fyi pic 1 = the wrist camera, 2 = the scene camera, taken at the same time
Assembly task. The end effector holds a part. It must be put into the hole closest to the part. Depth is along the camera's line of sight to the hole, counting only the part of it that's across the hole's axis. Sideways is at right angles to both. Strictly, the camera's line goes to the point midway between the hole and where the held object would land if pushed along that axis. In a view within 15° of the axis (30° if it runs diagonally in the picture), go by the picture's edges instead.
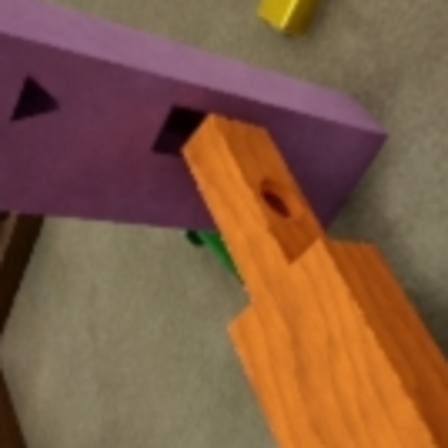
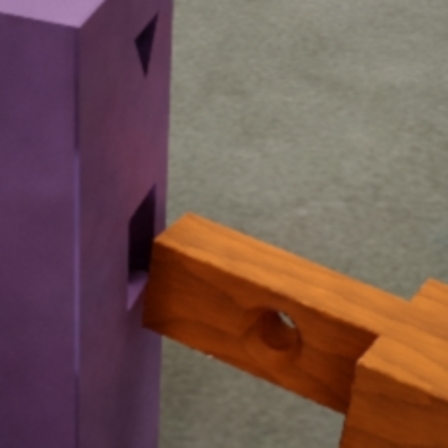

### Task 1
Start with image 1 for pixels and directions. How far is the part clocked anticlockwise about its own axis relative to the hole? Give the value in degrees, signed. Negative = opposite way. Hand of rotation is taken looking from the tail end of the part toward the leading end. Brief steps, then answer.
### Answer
Across its leading end, its midline runs from (209,155) to (238,120)
Matched to the hole, that would run from (211,155) to (237,120)
So it's rolled about 4° clockwise
So: -4
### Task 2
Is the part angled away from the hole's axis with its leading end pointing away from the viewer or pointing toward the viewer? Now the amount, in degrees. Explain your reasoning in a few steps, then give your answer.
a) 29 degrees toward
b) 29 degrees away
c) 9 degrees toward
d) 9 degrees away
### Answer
Leading end at (223,138)
50 mm back along its center line: (316,318)
If it were straight, that would be at (333,285)
The difference has a component of 21.4 px away from the viewer
At about 2.66 px/mm, that's 21.4 / 2.66 = 8.0 mm
Its tail end leans asin(8.0 / 50) = 9° that way, so its leading end points toward the viewer
So: c
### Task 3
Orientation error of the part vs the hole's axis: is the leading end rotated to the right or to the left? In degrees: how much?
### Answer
Right, 7 degrees
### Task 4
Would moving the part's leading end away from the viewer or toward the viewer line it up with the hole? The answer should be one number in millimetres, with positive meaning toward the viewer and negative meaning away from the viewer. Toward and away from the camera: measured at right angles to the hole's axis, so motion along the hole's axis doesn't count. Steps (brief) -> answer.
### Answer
Image 1: leading end at (223,138), hole at (195,135)
Image 2: leading end at (164,268), hole at (141,247)
Let g be the gap along the axis, d the offset away from image 1's camera, and s the offset to the right in image 1
s ≈ 5.1 mm
In image 1 it looks 4.3 mm out along the axis: 0.67 g + 0.74 d - 0.02 s = 4.3
In image 2 it looks 4.6 mm out along the axis: 0.96 g + 0.01 d + 0.27 s = 4.6
Solving: g = 3.3 mm, d = 2.9 mm
So: 2.9
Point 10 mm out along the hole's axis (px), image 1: (212,159)
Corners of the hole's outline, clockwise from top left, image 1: (172,104), (239,120), (215,163), (150,151)
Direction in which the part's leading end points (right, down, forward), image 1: [-0.40, -0.76, 0.52]
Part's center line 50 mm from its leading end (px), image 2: (427,380)
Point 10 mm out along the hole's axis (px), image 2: (197,259)
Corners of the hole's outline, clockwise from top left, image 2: (155,181), (153,271), (127,313), (129,220)
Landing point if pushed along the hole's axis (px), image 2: (146,264)
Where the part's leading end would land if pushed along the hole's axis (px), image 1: (218,130)
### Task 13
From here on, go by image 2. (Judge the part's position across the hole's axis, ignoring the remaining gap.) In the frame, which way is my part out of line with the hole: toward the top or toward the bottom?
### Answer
bottom
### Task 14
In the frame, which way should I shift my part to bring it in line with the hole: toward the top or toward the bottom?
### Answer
top
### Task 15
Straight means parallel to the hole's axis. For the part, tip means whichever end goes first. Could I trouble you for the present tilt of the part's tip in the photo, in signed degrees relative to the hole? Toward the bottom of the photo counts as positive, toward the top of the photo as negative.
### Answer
-10°
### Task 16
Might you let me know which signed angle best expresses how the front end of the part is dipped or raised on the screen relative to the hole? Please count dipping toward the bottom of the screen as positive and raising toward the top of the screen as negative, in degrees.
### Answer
-10°
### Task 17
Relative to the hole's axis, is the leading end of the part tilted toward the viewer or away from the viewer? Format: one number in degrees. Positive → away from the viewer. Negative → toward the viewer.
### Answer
7
